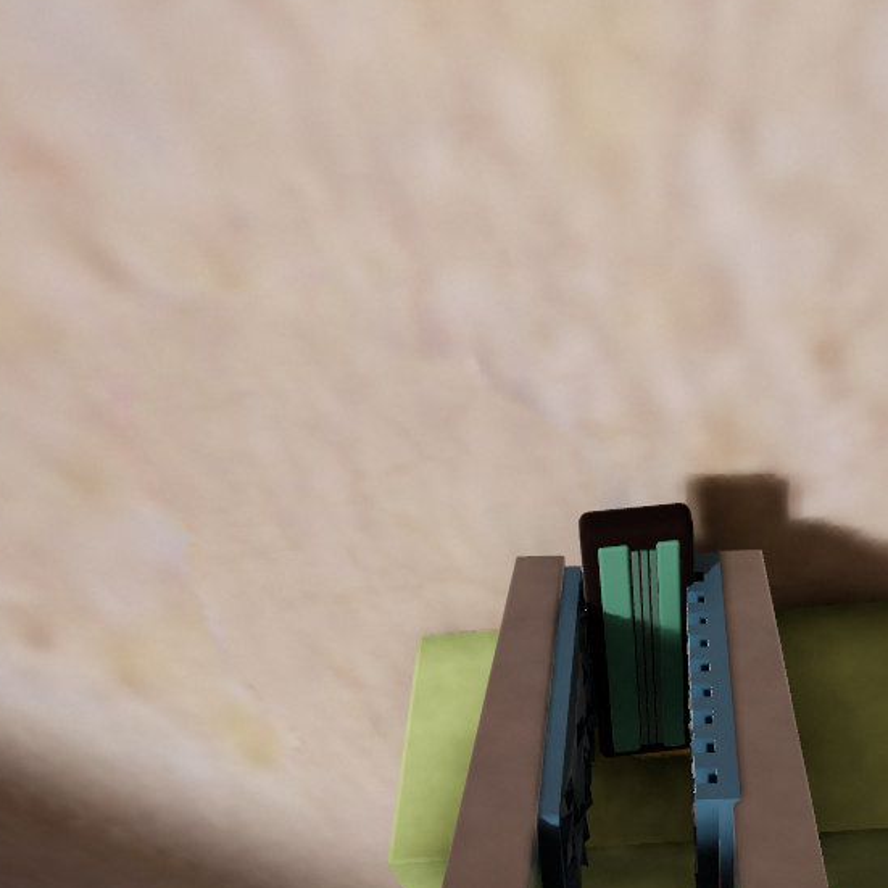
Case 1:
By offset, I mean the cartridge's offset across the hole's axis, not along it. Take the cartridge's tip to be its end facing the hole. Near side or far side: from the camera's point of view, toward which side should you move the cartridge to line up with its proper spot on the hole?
Far side

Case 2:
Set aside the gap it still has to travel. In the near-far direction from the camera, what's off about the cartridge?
It's too near the camera.

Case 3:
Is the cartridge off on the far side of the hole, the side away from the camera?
No

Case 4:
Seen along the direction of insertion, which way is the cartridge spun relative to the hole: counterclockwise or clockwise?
It's spun counterclockwise.

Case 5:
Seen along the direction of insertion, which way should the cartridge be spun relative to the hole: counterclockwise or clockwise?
It should be spun clockwise.

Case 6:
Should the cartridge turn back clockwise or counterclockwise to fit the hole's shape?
clockwise

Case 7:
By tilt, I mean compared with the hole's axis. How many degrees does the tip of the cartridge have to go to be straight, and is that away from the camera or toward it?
7.4°, away from the camera

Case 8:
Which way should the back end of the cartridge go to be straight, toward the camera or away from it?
Toward the camera, by 7.4°.

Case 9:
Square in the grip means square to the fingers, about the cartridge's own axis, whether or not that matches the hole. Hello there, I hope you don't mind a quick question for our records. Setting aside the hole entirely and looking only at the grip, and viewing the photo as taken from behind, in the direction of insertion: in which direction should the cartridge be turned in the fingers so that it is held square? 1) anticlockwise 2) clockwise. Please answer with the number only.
2

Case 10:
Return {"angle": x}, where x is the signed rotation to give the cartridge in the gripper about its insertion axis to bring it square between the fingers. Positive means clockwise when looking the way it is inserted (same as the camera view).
{"angle": 6.0}

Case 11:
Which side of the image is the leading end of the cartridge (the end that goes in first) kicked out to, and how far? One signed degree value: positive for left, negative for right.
6.5°

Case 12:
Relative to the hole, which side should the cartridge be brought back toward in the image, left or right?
Right

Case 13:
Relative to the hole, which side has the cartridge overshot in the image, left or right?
Left
